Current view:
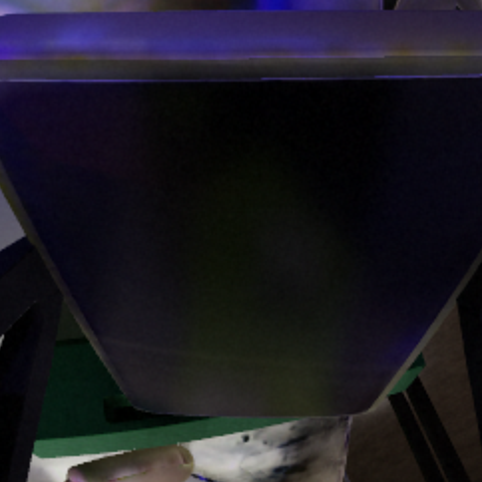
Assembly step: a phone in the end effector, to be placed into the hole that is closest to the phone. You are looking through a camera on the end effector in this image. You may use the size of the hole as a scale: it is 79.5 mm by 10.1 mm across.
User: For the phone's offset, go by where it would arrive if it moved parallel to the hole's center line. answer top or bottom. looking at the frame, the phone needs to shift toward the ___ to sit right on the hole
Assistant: top
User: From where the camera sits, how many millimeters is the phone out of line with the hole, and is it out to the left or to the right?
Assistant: 11.3 mm, to the right
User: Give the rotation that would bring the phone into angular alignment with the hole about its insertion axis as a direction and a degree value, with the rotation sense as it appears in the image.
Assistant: anticlockwise 14 deg
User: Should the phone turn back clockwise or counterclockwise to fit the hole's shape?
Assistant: counterclockwise
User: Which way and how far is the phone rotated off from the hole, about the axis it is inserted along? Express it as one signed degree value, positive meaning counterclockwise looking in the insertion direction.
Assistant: -14°
